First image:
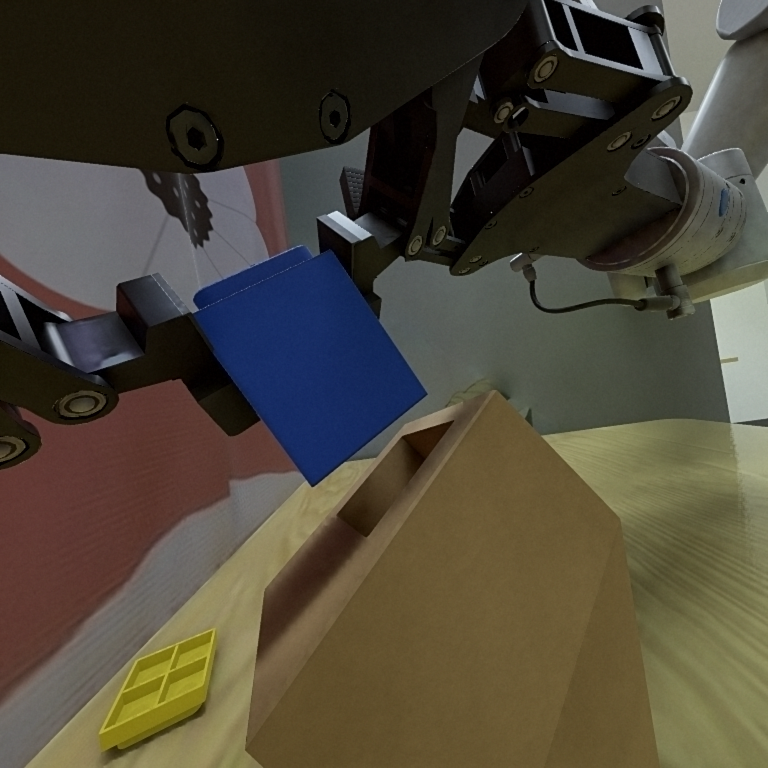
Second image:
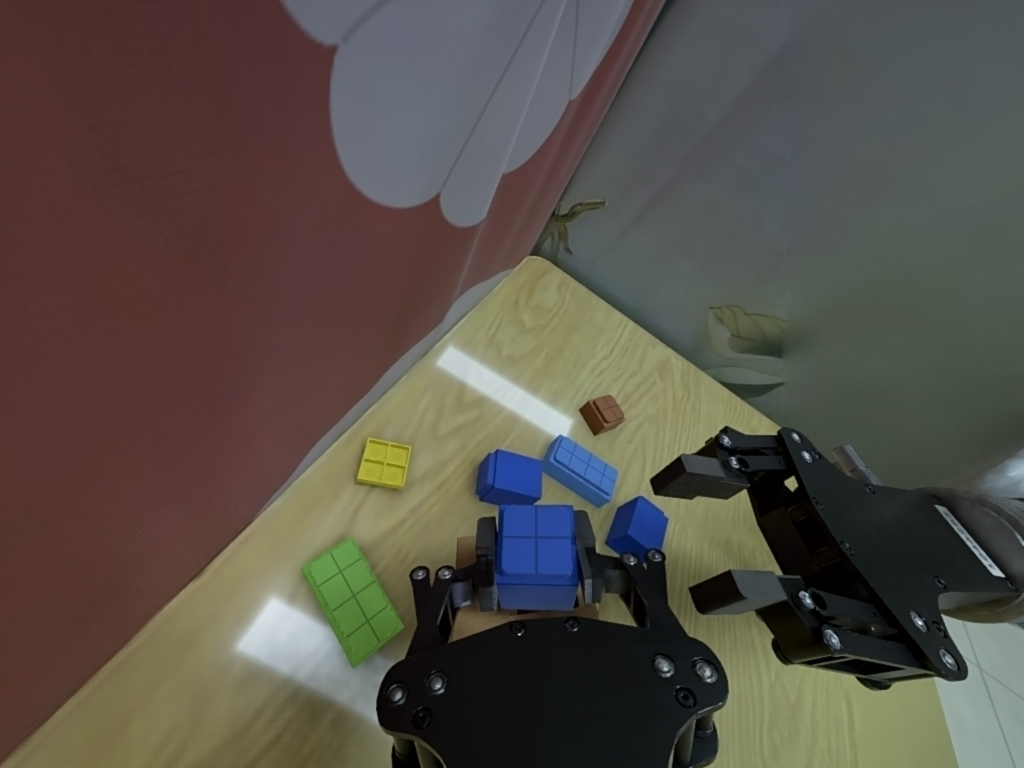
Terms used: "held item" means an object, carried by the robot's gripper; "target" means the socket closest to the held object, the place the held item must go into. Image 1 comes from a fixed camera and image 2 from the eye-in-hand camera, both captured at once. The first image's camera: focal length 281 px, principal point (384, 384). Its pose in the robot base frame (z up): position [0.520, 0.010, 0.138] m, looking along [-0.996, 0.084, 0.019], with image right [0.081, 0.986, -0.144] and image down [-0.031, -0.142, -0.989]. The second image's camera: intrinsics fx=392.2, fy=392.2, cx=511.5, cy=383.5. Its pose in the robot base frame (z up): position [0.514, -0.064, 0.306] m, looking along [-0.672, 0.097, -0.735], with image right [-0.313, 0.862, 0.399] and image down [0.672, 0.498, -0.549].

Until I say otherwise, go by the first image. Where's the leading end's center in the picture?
(357, 434)
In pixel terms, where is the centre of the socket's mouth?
(389, 472)
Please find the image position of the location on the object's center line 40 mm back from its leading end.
(265, 303)
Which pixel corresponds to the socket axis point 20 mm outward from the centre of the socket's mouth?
(338, 420)
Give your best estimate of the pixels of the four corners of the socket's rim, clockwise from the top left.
(402, 435), (455, 419), (366, 538), (335, 515)
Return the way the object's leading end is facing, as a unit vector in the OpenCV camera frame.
[0.56, 0.82, 0.09]
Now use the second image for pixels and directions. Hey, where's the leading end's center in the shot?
(536, 571)
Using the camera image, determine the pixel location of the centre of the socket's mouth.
(540, 575)
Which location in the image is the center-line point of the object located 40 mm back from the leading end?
(536, 540)
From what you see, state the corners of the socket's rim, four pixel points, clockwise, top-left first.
(505, 547), (567, 538), (579, 607), (508, 616)
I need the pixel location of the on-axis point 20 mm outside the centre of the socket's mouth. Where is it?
(533, 557)
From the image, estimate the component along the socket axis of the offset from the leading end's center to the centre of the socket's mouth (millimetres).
14.2 mm
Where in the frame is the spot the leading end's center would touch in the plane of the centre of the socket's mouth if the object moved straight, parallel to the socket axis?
(540, 584)
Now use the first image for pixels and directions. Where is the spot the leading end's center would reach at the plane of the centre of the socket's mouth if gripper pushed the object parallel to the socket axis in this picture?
(395, 472)
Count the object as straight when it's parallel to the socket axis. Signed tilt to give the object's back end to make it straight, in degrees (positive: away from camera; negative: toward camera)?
+5°
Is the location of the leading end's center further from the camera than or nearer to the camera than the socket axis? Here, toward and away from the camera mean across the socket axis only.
Nearer
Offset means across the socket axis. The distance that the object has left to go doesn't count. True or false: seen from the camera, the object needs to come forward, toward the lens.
False
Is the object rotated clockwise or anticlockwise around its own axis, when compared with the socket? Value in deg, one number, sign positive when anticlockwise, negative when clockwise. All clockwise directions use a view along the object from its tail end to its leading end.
-6
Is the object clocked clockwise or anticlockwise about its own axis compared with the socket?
Clockwise
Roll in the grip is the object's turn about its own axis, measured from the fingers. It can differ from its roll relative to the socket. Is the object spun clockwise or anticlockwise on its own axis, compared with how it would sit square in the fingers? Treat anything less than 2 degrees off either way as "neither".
Clockwise
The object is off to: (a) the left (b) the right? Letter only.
b
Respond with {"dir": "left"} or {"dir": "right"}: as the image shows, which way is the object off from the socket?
{"dir": "right"}
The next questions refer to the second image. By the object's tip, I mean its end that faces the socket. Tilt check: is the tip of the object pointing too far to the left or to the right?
left
